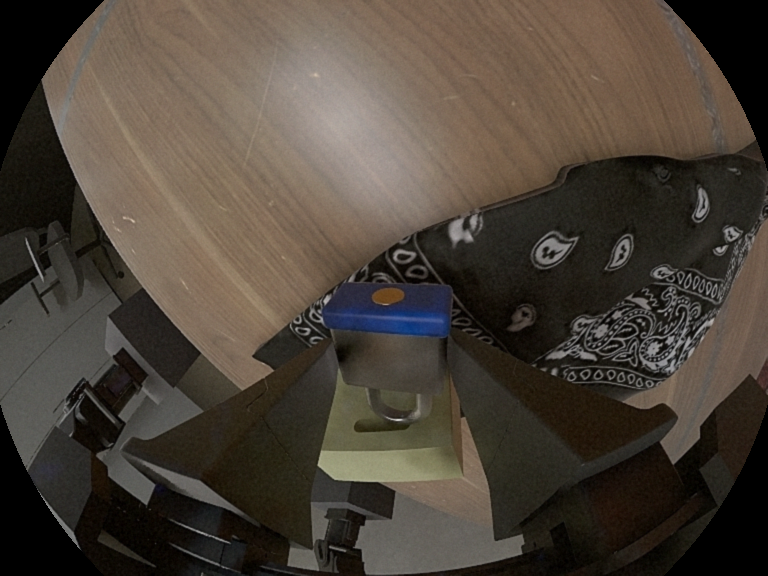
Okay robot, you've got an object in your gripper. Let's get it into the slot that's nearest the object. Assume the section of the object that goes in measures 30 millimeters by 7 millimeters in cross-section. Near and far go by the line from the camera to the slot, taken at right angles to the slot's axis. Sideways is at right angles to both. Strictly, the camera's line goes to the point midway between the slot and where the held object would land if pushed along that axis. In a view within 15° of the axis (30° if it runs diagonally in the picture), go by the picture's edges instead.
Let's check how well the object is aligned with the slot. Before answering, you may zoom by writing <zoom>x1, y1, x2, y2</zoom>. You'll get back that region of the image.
<zoom>270, 210, 560, 500</zoom>
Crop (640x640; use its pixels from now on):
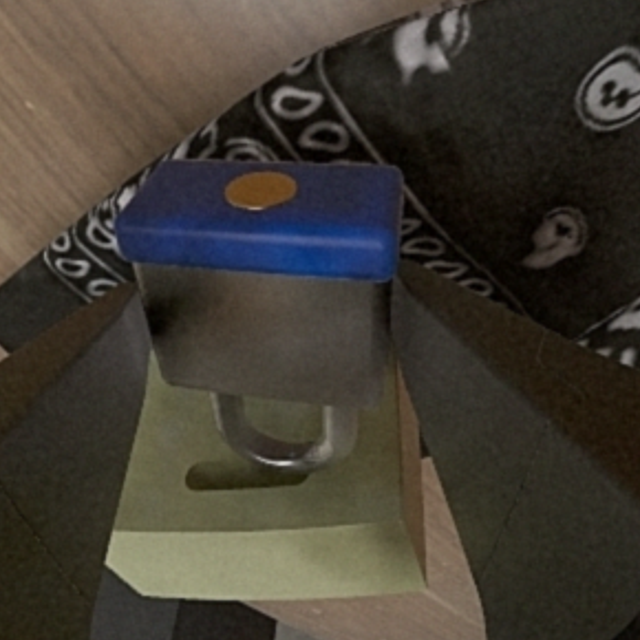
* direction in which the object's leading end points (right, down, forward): [0.10, 0.88, 0.46]
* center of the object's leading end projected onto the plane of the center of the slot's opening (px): x=295, y=479
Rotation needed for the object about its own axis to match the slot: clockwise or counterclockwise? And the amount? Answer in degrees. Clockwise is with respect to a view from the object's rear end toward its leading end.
7° counterclockwise
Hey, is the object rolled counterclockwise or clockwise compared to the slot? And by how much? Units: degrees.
7° clockwise
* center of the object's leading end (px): x=288, y=466
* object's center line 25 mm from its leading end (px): x=281, y=394
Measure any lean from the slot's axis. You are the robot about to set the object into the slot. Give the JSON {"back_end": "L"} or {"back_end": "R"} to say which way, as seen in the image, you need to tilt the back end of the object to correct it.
{"back_end": "L"}
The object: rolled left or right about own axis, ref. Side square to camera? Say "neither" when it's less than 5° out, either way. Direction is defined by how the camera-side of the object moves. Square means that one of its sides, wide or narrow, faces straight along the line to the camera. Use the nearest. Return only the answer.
left
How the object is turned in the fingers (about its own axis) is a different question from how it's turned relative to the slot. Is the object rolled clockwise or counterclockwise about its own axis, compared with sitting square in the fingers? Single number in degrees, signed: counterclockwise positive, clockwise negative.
-15
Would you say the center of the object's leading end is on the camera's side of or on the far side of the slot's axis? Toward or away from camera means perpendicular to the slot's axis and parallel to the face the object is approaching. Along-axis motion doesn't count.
camera's side
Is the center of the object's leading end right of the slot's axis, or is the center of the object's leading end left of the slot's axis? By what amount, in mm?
9.2 mm right
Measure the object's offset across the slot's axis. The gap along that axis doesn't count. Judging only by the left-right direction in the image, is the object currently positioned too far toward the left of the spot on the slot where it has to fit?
No
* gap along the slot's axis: 5.7 mm
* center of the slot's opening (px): x=246, y=473
